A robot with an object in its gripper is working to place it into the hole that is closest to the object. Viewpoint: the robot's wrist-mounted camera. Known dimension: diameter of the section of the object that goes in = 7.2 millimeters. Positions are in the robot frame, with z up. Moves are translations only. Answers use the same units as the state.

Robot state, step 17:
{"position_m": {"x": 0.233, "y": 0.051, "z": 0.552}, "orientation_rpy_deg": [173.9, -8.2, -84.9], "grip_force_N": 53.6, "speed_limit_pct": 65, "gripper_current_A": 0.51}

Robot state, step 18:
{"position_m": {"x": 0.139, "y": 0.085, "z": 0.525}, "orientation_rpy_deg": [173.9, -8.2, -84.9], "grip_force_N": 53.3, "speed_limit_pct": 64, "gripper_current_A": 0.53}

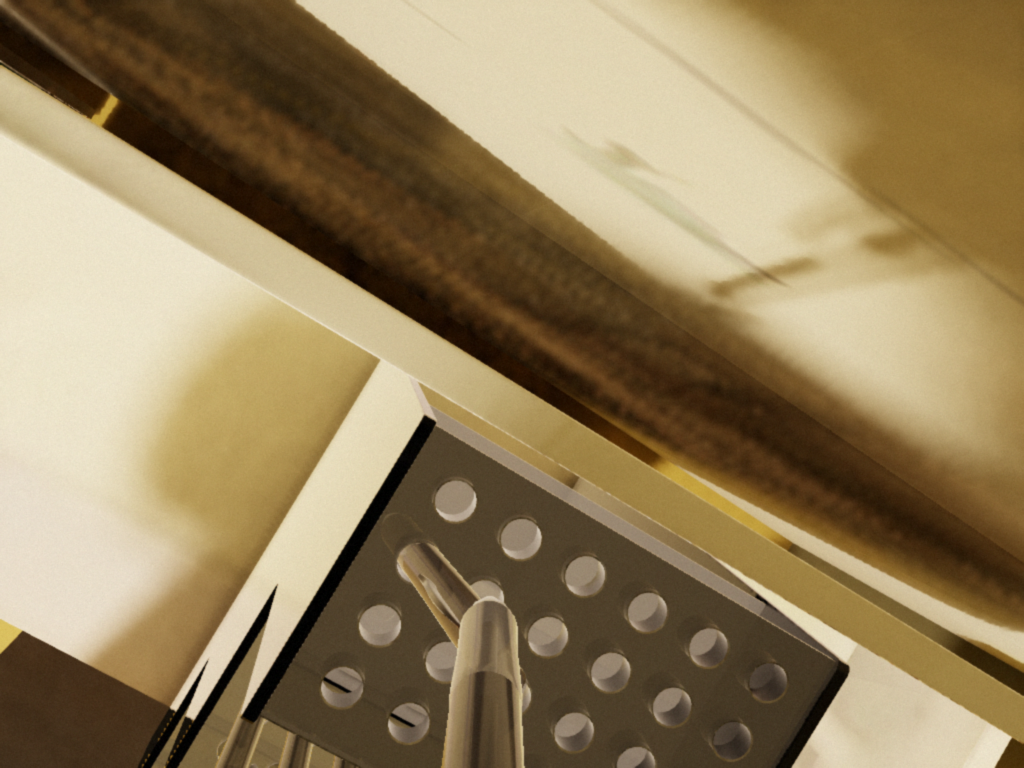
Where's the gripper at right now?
{"x": 0.139, "y": 0.085, "z": 0.525}

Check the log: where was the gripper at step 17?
{"x": 0.233, "y": 0.051, "z": 0.552}

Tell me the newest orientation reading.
[173.9, -8.2, -84.9]

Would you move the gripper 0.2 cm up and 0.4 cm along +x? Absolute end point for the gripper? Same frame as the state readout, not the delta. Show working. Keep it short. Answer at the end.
Now at {"x": 0.139, "y": 0.085, "z": 0.525}
Move by {"x": 0.004, "y": 0.000, "z": 0.002}
x: 0.139 + 0.004 = 0.143
y: 0.085 + 0.000 = 0.085
z: 0.525 + 0.002 = 0.527
Answer: {"x": 0.143, "y": 0.085, "z": 0.527}
